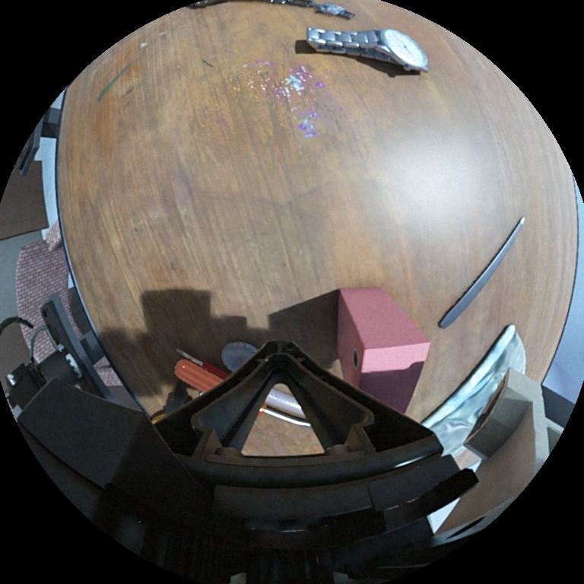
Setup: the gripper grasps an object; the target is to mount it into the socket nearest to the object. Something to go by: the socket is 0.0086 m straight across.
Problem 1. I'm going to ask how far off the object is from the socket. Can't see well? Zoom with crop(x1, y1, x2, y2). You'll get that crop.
crop(190, 270, 390, 470)
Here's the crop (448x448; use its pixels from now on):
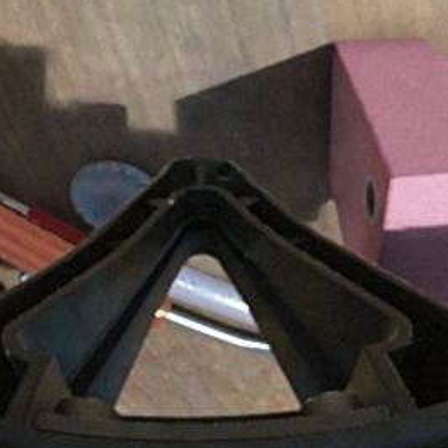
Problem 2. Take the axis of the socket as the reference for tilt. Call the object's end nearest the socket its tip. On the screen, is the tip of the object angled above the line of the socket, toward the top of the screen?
No
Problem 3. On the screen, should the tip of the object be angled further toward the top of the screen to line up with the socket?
Yes
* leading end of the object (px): (235, 192)
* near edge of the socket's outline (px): (374, 200)
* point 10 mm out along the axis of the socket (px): (323, 203)
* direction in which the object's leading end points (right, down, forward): [0.99, 0.05, -0.10]
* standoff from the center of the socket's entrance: 28.2 mm
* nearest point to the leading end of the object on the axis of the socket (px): (235, 206)
